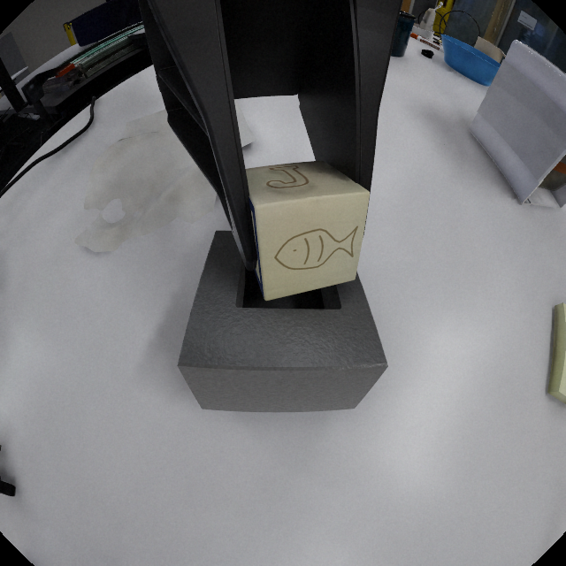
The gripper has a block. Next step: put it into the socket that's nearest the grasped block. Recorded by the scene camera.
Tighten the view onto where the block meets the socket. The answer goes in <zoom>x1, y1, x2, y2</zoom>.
<zoom>170, 150, 370, 350</zoom>
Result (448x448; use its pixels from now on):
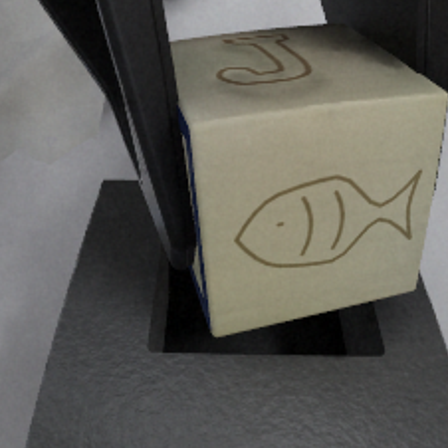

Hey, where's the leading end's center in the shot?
[284, 250]

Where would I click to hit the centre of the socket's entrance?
[263, 275]

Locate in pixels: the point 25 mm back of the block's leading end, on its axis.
[284, 91]

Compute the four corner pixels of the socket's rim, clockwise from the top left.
[166, 212], [350, 218], [386, 356], [146, 352]

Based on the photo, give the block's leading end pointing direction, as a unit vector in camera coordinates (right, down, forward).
[0.03, 0.74, 0.67]

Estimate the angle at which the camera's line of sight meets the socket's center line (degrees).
50 deg

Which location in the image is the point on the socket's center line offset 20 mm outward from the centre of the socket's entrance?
[275, 155]

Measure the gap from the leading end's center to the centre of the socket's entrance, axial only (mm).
2.9 mm

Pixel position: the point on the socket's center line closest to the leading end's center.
[265, 260]

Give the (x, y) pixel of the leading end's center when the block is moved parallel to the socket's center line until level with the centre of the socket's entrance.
[283, 265]

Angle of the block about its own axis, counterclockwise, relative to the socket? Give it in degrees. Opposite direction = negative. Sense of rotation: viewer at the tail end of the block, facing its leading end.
15

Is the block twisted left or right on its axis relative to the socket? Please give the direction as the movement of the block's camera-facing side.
right

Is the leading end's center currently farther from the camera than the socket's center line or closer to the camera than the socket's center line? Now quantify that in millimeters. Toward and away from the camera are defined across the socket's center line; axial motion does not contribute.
farther, 2.8 mm

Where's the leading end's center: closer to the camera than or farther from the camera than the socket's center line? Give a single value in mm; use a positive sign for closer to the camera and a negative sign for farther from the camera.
-2.8

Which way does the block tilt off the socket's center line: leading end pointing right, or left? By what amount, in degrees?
right, 5 deg

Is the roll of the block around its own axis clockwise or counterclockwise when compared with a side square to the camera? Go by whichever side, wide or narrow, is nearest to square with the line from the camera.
counterclockwise

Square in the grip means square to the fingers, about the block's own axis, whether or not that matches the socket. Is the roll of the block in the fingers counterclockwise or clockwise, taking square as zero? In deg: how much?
counterclockwise, 2 deg

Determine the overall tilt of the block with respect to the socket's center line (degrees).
5 deg
